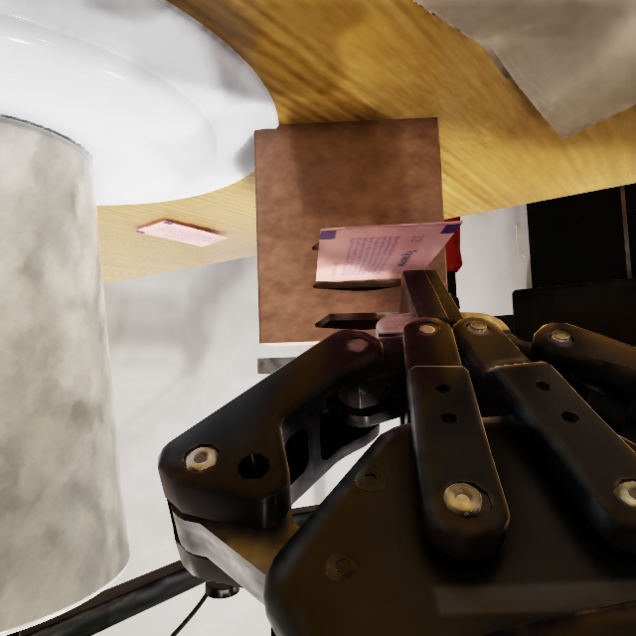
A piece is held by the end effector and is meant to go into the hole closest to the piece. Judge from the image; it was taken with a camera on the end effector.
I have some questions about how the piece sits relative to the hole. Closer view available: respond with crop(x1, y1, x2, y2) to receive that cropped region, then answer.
crop(260, 160, 470, 370)
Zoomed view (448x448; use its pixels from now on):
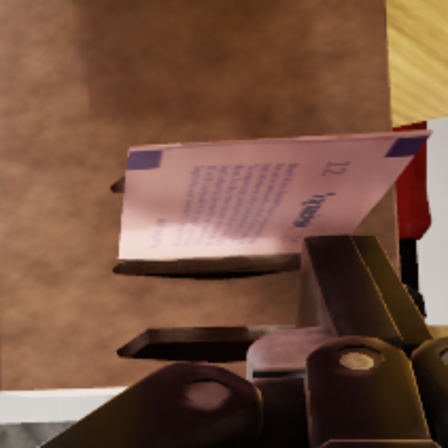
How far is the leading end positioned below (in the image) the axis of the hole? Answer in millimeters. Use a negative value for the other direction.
0.0
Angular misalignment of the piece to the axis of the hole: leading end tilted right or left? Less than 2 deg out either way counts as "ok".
ok
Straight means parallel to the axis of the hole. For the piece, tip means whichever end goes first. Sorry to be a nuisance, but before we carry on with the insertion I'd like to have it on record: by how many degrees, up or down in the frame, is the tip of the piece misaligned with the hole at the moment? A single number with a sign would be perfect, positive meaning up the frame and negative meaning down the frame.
-3°
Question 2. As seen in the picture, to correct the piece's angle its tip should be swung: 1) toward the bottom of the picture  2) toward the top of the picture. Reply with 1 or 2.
2
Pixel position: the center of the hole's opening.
(227, 261)
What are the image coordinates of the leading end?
(227, 255)
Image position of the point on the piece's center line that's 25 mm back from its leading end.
(245, 218)
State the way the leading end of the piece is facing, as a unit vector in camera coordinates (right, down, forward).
[0.00, 0.13, 0.99]
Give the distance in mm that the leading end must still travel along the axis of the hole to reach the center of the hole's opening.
Hard to tell when looking along the axis: about 0 to 11 mm. A look from the side would help.
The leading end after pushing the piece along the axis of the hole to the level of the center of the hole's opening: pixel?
(224, 261)
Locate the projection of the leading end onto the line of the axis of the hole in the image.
(230, 255)
